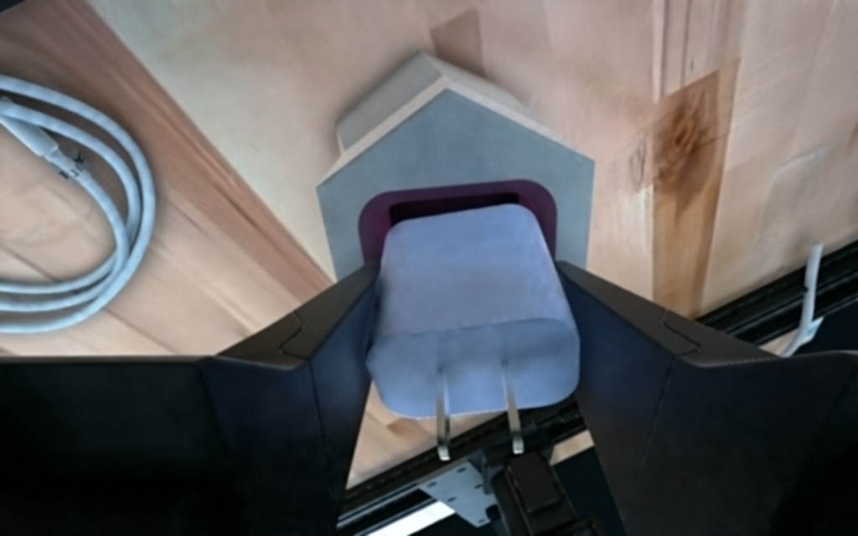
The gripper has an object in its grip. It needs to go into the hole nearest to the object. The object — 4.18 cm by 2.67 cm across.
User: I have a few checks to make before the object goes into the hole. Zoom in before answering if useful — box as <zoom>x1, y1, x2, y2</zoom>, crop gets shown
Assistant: <zoom>260, 50, 690, 480</zoom>
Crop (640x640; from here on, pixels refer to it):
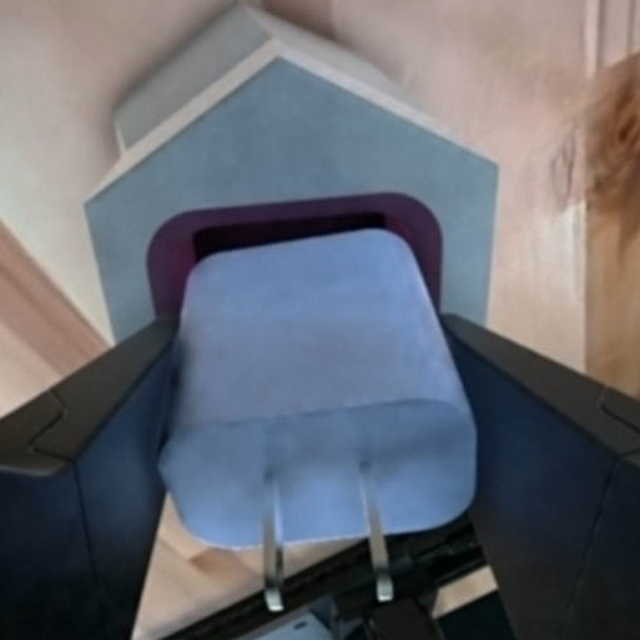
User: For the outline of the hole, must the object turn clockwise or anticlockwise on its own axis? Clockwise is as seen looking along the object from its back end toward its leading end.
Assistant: clockwise
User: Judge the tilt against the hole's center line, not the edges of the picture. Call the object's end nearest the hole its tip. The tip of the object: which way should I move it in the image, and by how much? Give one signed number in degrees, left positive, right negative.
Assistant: 2°
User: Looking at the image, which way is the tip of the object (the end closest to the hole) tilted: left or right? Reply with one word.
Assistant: right
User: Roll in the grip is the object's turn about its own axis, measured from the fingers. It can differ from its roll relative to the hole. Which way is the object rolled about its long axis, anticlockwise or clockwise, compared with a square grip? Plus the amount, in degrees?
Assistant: anticlockwise, 10°
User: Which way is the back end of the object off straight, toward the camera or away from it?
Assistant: Away from the camera, by 9°.
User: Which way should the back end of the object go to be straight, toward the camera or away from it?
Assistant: Toward the camera, by 9°.
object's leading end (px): (302, 302)
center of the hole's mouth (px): (295, 295)
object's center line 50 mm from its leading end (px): (322, 527)
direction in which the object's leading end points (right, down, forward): [0.01, -0.60, 0.80]
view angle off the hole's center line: 25°
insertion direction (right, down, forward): [0.01, -0.46, 0.89]
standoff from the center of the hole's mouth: 3.7 mm
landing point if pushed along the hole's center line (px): (301, 293)
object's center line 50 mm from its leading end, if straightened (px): (328, 483)
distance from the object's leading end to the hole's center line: 1.1 mm
